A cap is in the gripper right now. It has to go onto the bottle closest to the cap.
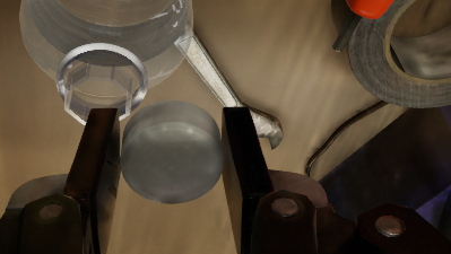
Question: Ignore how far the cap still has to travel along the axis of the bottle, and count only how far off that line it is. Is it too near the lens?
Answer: Yes

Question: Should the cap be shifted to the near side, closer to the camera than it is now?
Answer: No

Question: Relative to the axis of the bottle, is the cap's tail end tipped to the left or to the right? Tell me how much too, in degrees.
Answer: 1° left

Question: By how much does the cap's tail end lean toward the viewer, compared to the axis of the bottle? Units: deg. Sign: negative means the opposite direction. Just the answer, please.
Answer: 7
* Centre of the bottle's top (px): [97, 102]
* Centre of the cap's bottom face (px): [171, 141]
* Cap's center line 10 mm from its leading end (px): [171, 166]

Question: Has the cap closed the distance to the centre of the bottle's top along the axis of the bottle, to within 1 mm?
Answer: No
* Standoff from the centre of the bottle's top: 26 mm
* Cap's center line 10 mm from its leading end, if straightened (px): [172, 169]
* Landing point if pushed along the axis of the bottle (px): [170, 79]
